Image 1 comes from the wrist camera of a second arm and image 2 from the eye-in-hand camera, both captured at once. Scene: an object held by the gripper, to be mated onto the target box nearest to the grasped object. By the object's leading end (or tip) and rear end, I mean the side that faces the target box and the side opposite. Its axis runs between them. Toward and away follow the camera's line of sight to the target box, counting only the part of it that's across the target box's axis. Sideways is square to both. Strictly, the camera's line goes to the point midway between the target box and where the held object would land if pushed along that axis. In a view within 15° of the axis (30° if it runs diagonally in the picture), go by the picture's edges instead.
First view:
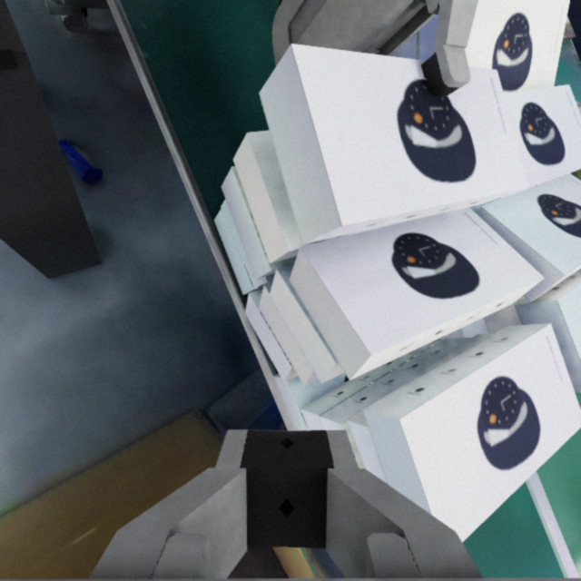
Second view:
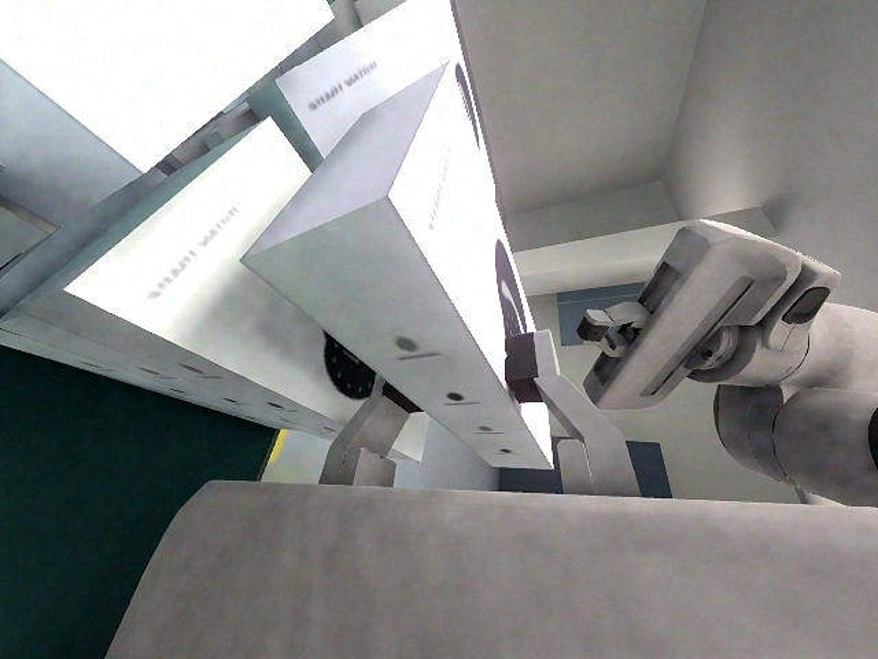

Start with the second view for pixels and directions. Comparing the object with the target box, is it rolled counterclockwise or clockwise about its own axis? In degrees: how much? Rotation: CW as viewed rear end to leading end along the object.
Clockwise, 2°
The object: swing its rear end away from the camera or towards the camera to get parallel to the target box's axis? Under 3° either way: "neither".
neither
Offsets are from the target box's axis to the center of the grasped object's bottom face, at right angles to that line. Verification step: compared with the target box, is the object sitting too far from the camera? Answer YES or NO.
YES
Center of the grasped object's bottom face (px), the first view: (390, 159)
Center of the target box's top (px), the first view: (365, 173)
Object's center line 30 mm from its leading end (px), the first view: (430, 134)
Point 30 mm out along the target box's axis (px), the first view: (393, 152)
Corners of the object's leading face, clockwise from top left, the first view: (258, 93), (451, 100), (479, 204), (301, 244)
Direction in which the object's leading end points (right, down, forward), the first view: [-0.48, 0.12, 0.87]
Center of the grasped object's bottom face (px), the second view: (443, 334)
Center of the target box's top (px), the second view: (367, 339)
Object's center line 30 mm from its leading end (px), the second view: (507, 323)
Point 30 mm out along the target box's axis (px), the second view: (423, 334)
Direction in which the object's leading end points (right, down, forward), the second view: [-0.90, 0.16, 0.41]
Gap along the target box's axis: 34.6 mm
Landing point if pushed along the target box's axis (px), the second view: (382, 339)
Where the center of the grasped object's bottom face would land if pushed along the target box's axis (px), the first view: (357, 183)
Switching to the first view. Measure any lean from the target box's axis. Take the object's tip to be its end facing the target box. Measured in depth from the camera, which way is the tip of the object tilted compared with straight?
Toward the camera
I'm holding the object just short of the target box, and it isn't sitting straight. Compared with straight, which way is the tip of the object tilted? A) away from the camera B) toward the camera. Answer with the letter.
B
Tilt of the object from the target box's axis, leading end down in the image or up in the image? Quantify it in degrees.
Up, 4°
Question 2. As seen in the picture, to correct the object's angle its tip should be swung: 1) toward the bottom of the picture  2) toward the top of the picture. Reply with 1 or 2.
1
